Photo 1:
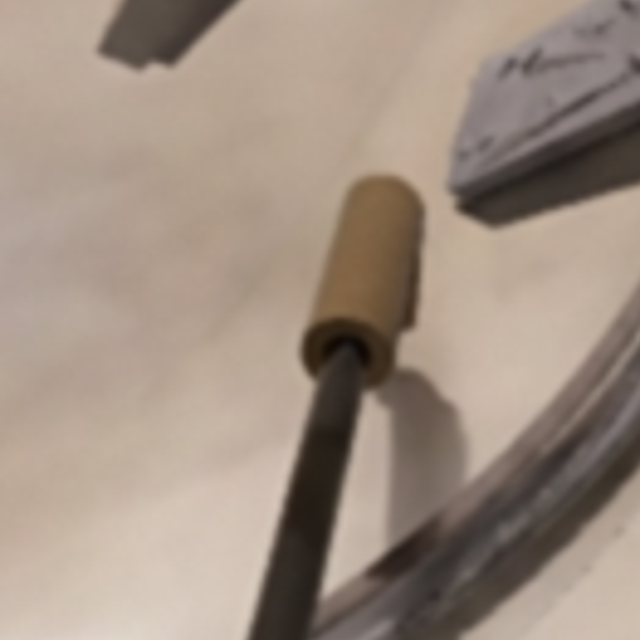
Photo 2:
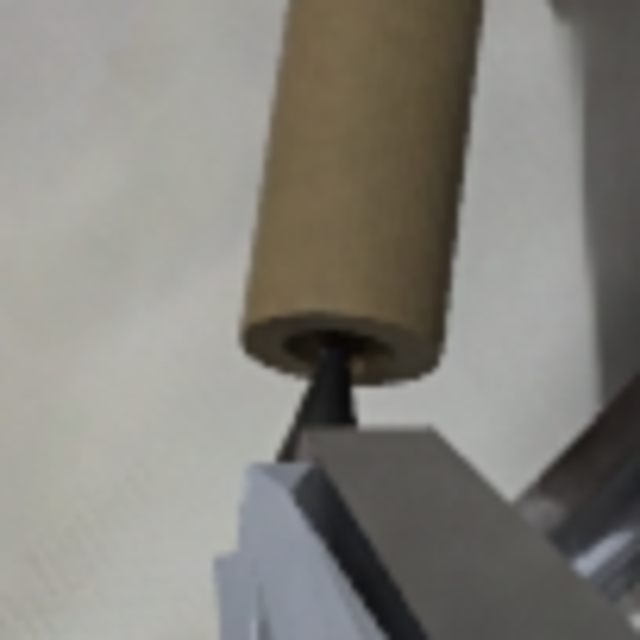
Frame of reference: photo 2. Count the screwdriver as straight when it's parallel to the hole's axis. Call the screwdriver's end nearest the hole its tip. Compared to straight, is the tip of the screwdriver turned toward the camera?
No
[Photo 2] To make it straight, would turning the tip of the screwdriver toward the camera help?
Yes
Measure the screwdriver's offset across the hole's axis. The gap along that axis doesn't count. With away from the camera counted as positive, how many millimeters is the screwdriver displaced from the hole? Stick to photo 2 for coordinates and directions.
-2 mm
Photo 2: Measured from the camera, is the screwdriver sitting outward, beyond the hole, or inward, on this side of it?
Inward
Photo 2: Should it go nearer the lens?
No
